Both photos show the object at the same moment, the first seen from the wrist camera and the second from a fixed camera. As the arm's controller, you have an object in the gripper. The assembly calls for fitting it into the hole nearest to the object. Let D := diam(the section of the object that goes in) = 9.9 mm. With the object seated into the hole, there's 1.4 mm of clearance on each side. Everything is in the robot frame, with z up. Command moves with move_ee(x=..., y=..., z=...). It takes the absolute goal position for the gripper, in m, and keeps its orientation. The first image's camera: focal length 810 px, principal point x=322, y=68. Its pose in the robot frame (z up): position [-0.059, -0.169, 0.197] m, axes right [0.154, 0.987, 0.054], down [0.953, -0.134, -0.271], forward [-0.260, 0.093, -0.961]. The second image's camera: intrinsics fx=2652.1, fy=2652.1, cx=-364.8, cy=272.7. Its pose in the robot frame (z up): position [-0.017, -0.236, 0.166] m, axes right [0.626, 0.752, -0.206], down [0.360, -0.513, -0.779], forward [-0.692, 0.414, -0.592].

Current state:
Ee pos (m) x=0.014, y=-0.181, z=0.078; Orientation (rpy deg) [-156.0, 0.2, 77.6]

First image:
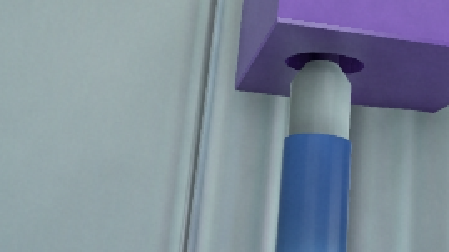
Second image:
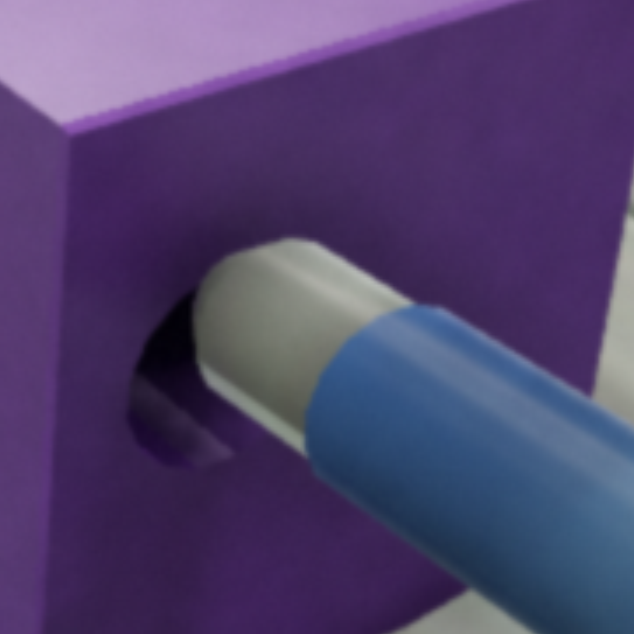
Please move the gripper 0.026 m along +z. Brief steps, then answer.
Now at x=0.014, y=-0.181, z=0.078
Move by x=0.000, y=0.000, z=0.026
x: 0.014 + 0.000 = 0.014
y: -0.181 + 0.000 = -0.181
z: 0.078 + 0.026 = 0.104
Final answer: move_ee(x=0.014, y=-0.181, z=0.104)
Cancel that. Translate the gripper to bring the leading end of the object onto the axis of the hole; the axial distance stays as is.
move_ee(x=0.014, y=-0.180, z=0.072)
